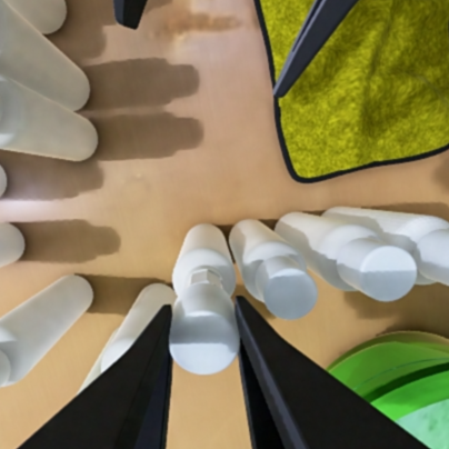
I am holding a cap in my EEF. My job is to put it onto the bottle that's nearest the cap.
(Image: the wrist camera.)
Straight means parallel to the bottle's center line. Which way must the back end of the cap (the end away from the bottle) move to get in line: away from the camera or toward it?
Toward it
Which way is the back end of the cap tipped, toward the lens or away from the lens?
Away from the lens
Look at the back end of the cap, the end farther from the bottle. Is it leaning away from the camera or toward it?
Away
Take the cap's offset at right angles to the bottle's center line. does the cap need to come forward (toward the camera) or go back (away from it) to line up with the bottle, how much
back, 1.5 mm
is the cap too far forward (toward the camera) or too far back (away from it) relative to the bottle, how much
too far forward, 1.5 mm
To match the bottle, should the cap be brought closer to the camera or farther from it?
Farther
